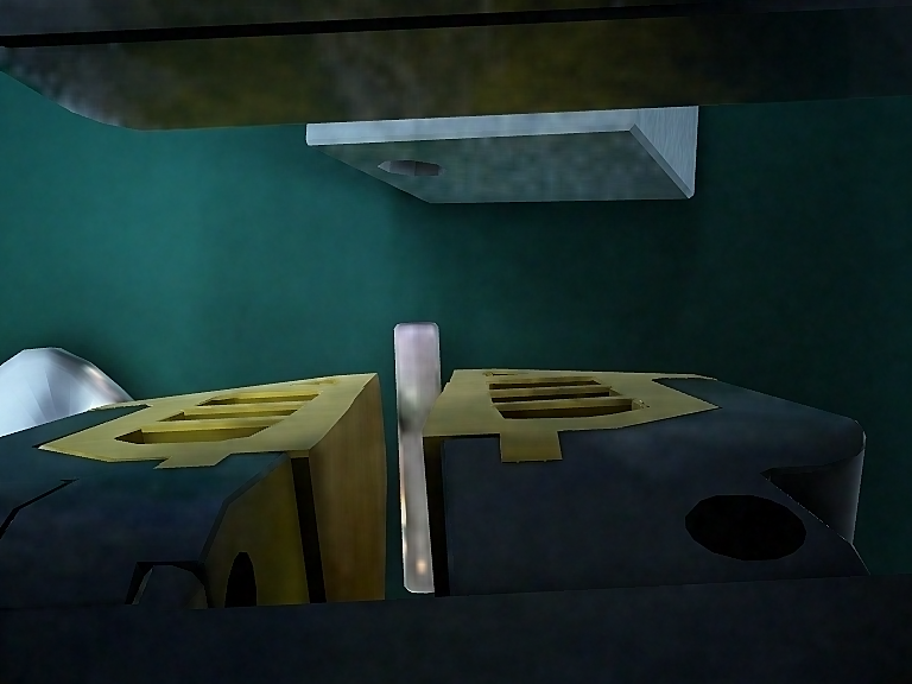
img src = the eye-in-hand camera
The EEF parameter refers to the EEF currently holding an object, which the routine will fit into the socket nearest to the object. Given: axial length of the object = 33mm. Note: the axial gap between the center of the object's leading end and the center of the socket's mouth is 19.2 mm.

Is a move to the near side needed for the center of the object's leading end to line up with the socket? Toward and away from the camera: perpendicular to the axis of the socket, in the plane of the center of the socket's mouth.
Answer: Yes

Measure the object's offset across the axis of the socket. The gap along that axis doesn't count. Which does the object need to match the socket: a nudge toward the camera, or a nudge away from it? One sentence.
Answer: It needs a nudge toward the camera.

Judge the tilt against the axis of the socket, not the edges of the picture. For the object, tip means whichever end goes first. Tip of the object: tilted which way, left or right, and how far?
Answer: 6° to the left

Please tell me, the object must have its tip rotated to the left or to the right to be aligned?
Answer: To the right.

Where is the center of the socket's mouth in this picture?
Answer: (412, 168)

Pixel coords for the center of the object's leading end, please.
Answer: (416, 323)

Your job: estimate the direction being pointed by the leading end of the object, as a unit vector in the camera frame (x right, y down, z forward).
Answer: [-0.04, -1.00, 0.06]

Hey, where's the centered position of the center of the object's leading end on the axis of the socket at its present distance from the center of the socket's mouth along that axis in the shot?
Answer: (402, 321)

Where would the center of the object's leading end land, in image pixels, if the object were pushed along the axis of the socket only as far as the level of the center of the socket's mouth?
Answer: (426, 172)
